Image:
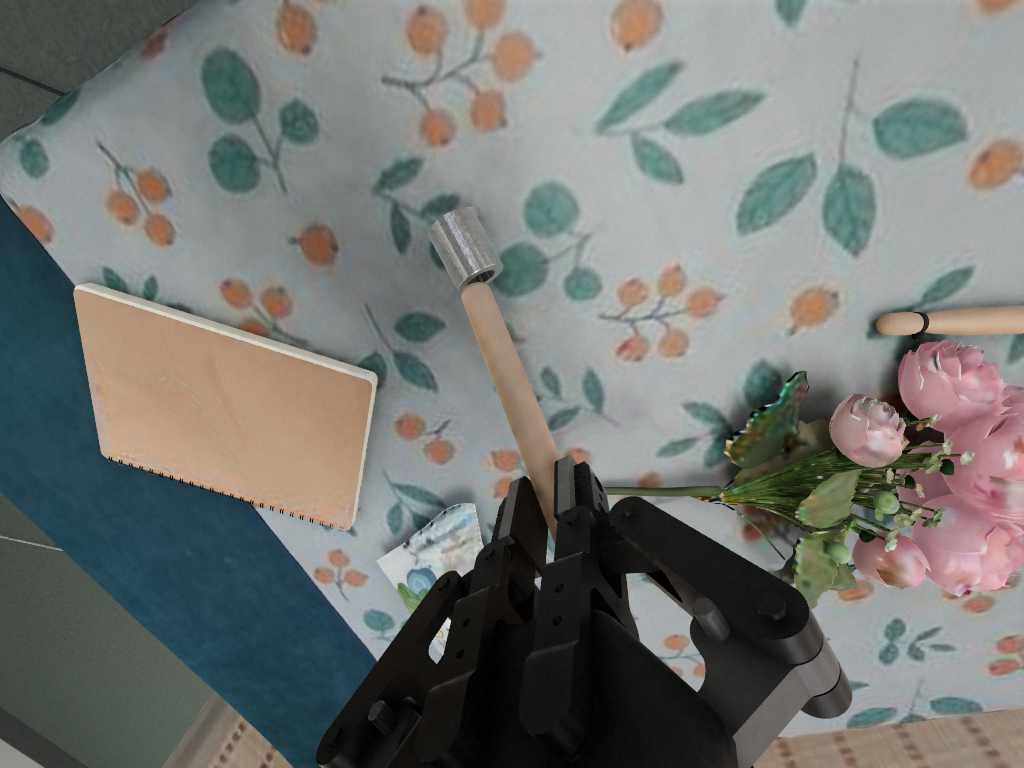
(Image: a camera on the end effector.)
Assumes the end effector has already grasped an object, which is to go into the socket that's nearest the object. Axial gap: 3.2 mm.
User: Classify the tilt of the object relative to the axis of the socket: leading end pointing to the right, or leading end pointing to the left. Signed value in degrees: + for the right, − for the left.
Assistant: 6
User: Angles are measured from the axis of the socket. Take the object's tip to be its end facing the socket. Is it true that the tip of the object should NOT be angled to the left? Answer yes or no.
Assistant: no
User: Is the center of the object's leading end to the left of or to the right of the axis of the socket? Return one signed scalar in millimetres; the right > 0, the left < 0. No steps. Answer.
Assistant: -6
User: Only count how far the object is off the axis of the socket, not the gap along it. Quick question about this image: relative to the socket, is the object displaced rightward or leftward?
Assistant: It's displaced leftward.
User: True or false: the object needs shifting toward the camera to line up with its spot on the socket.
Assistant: False
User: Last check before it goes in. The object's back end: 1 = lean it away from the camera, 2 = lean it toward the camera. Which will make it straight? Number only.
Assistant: 1
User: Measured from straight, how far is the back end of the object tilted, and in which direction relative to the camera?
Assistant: 20°, toward the camera
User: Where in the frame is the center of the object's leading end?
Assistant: (473, 288)
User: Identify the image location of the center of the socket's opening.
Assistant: (481, 279)
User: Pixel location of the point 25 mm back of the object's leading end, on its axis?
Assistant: (488, 325)
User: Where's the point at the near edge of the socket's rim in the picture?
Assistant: (479, 274)
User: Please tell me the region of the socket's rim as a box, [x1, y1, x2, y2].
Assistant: [467, 270, 494, 287]
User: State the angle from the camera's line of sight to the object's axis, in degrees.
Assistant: 54 deg
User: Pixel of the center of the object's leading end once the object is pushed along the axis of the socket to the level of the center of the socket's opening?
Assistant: (470, 282)
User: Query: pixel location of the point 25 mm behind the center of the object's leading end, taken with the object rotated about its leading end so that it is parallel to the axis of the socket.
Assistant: (495, 328)
